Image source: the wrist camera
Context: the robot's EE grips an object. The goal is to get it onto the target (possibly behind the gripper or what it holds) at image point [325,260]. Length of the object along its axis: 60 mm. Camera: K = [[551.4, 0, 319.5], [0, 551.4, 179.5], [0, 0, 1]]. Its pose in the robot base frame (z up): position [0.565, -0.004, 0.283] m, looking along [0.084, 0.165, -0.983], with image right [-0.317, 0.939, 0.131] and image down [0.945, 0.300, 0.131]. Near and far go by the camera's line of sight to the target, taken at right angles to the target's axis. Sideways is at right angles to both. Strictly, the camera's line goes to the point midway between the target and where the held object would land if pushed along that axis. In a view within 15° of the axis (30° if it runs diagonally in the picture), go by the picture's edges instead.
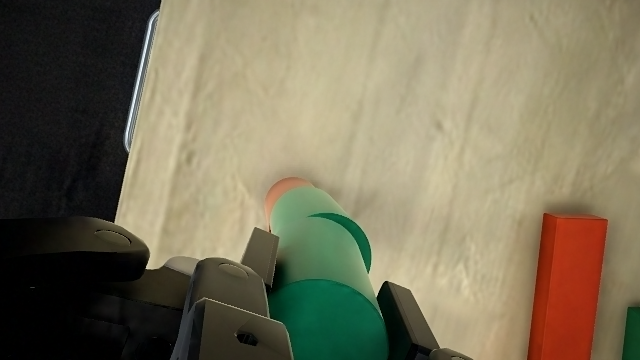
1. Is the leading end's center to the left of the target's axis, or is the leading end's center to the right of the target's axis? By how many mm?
Left, 3.9 mm
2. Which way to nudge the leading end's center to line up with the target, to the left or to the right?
Right
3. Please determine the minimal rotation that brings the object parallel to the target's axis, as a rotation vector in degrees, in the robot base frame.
[-6, -2, 0]
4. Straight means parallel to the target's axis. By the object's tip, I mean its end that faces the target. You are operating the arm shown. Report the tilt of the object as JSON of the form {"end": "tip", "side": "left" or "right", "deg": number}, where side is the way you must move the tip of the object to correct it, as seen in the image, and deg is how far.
{"end": "tip", "side": "left", "deg": 6.0}
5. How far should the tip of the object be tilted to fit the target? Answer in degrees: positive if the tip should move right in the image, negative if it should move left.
-6.0°
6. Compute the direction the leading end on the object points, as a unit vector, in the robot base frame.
[-0.04, 0.10, -0.99]
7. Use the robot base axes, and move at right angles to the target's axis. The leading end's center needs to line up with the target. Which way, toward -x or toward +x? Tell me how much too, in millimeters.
-x, 1.8 mm
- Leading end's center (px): (313, 263)
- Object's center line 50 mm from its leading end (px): (315, 331)
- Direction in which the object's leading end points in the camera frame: [-0.02, -0.14, 0.99]
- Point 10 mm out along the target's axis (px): (330, 269)
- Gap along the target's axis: 1.8 mm
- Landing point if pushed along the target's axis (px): (312, 262)
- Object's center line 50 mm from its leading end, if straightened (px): (340, 329)
